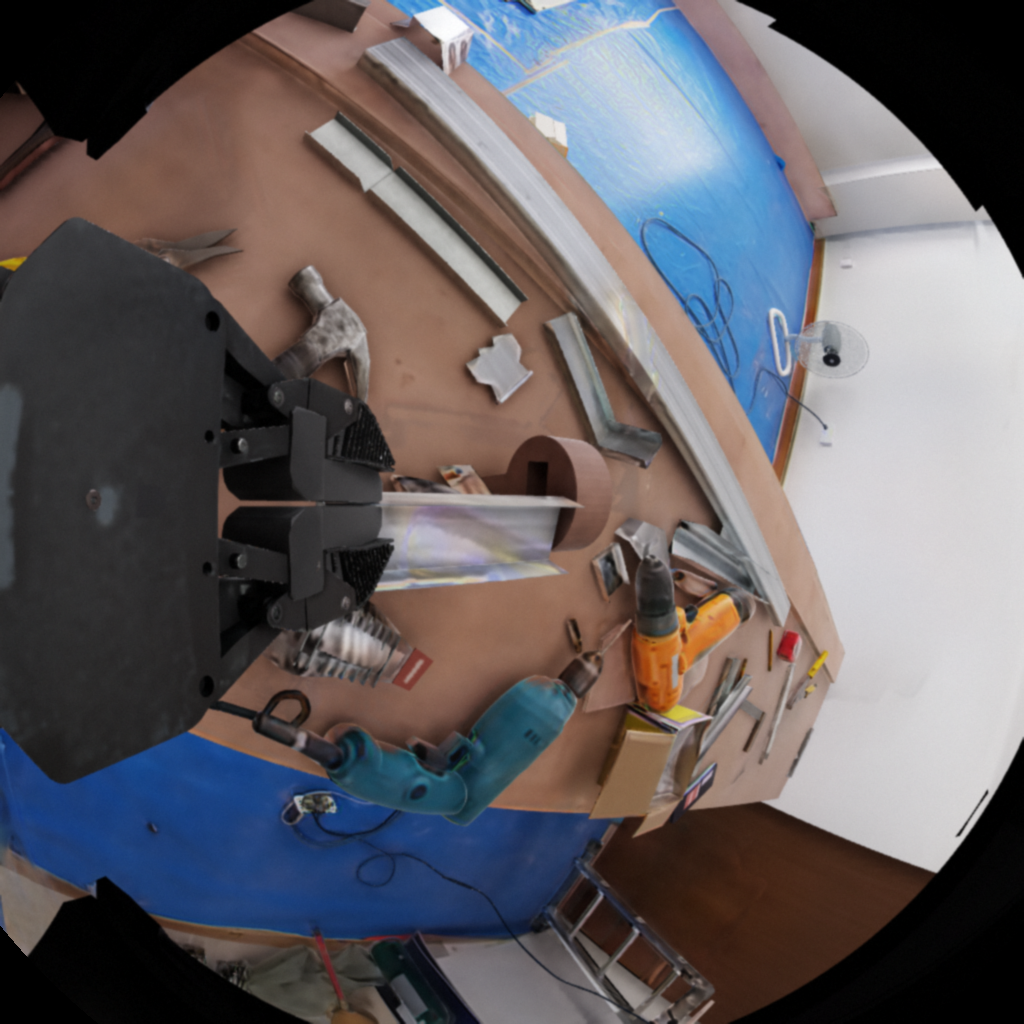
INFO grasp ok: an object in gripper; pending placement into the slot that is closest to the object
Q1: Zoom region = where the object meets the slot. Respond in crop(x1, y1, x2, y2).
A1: crop(310, 360, 690, 740)
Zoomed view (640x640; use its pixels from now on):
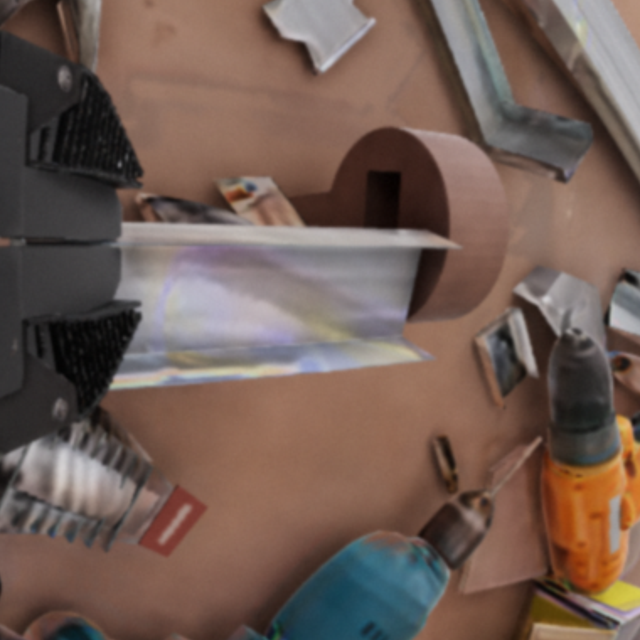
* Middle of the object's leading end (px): (430, 294)
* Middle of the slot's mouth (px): (380, 225)
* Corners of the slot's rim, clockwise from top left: (367, 170), (401, 171), (393, 284), (360, 276)
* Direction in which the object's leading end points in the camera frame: [0.81, 0.00, 0.58]
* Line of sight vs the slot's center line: 52 degrees
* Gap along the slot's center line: 1.8 mm
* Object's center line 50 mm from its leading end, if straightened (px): (316, 299)

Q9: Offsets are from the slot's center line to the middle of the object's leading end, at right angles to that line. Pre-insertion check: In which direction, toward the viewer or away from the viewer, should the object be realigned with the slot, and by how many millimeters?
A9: Away from the viewer, 31.5 mm

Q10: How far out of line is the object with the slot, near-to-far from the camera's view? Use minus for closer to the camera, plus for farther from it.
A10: -31.5 mm

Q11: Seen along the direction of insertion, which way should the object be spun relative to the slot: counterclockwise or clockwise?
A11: It should be spun counterclockwise.

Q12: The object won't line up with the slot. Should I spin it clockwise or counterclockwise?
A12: Spin it 12° counterclockwise.

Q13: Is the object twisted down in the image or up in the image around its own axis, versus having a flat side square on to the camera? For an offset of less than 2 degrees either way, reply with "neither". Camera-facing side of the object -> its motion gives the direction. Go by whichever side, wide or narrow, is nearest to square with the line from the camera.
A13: Down

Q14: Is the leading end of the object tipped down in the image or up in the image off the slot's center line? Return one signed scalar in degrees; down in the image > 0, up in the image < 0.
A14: 0

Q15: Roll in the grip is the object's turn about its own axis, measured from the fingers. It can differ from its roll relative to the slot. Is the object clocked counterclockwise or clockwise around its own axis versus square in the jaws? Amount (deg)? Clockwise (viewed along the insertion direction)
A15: Clockwise, 18 degrees
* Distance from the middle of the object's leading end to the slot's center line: 41.1 mm
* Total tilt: 0 degrees
